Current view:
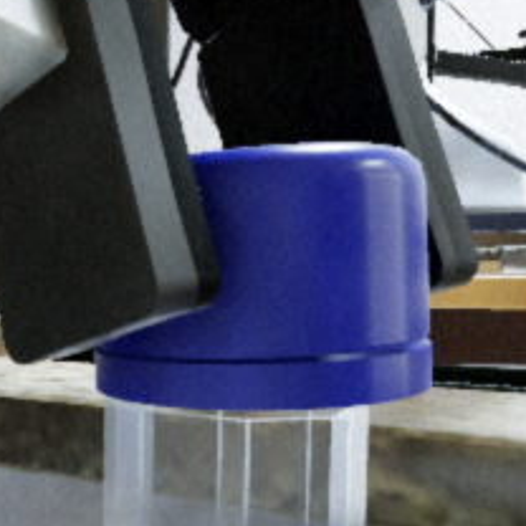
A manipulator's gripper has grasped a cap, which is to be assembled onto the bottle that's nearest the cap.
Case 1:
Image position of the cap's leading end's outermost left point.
x=97, y=383

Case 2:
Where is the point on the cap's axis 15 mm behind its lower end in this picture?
x=249, y=231

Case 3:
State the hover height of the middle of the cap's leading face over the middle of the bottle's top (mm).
2.2

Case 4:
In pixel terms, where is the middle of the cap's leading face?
x=254, y=381

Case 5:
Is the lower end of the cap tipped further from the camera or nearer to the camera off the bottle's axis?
further

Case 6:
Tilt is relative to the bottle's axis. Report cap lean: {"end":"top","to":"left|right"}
{"end":"top","to":"left"}

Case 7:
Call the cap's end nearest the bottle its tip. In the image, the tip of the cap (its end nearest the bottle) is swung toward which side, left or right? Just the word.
right

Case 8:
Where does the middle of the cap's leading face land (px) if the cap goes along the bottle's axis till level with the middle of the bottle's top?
x=253, y=403

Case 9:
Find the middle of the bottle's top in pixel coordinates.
x=232, y=399

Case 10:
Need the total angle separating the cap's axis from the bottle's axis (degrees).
3
